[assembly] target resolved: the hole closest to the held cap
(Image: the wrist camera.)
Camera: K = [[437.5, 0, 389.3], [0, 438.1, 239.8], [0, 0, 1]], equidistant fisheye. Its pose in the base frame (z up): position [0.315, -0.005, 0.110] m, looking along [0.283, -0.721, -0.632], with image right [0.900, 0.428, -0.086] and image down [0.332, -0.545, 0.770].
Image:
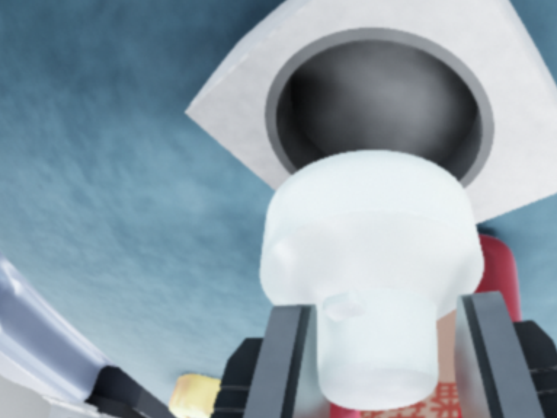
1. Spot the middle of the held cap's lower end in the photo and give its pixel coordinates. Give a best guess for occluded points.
(369, 225)

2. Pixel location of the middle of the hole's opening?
(377, 134)

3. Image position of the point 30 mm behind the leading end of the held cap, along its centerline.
(377, 365)

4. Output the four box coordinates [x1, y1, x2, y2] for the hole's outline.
[276, 40, 482, 206]

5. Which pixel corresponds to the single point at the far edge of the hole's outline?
(366, 205)

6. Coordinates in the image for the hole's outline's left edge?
(275, 120)

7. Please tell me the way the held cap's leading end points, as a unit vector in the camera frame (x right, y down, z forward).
[-0.07, -0.80, 0.59]

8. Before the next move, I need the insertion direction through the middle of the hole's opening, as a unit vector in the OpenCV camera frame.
[0.09, -0.77, 0.63]

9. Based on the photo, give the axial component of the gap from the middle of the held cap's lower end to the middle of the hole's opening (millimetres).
15 mm

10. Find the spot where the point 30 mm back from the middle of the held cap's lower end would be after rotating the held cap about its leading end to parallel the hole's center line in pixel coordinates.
(349, 361)

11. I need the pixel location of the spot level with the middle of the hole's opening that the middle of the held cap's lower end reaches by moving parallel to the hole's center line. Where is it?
(376, 177)

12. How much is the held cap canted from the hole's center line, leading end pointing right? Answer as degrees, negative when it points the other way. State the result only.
-9

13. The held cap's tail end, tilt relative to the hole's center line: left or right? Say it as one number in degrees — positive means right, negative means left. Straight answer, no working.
9

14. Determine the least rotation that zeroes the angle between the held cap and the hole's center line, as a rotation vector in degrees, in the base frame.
[1, -9, 0]

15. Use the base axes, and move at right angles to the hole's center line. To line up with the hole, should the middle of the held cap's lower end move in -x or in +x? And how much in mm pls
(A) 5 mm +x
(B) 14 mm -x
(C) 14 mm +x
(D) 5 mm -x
D

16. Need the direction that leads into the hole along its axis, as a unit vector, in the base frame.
[0.00, 0.00, -1.00]

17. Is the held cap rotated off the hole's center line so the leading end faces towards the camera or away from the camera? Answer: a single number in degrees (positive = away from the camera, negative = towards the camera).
-1

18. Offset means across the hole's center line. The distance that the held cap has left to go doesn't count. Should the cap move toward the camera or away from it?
toward

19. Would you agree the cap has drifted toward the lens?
No

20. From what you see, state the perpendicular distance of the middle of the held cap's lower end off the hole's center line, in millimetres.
12 mm
